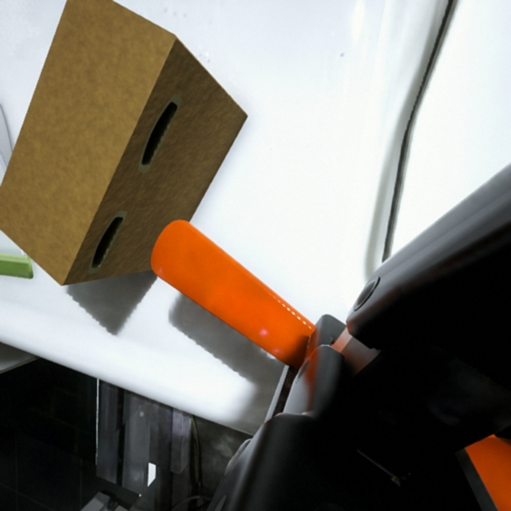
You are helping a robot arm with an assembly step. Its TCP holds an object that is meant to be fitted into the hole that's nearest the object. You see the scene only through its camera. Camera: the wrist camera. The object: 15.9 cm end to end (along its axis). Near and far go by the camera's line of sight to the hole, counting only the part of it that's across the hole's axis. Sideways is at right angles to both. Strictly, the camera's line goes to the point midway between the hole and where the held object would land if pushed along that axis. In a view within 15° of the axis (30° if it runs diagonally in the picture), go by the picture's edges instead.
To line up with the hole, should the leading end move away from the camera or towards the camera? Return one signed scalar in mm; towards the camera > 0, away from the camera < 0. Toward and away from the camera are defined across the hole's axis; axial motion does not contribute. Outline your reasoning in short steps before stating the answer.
Leading end at (159, 239), hole at (105, 243)
Gap along the axis ≈ 19.5 mm
Pushed straight in, it lands at (121, 210)
Its miss has a component of 11.6 px towards the camera
Scale that way ≈ 1.72 px/mm
Offset = 11.6 / 1.72 = 6.7 mm
Answer: -6.7
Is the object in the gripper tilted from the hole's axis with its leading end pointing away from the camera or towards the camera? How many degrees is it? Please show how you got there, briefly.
If it were straight, the object would be seen about 61° from end-on
It's seen about 61° from end-on
Its rear end leans 61 - 61 = 0°
Answer: 0°
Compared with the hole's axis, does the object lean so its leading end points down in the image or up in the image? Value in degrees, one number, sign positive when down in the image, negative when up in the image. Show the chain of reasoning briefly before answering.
Leading end at (159, 239)
50 mm back along its center line: (273, 325)
If it were straight, that would be at (271, 327)
The difference has a component of 3.3 px up in the image
At about 3.17 px/mm, that's 3.3 / 3.17 = 1.0 mm
Its rear end leans asin(1.0 / 50) = 1° that way, so its leading end points down in the image
Answer: 1
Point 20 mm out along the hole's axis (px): (142, 273)
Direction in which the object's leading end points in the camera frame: [-0.80, -0.56, 0.21]
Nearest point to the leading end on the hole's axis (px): (141, 272)
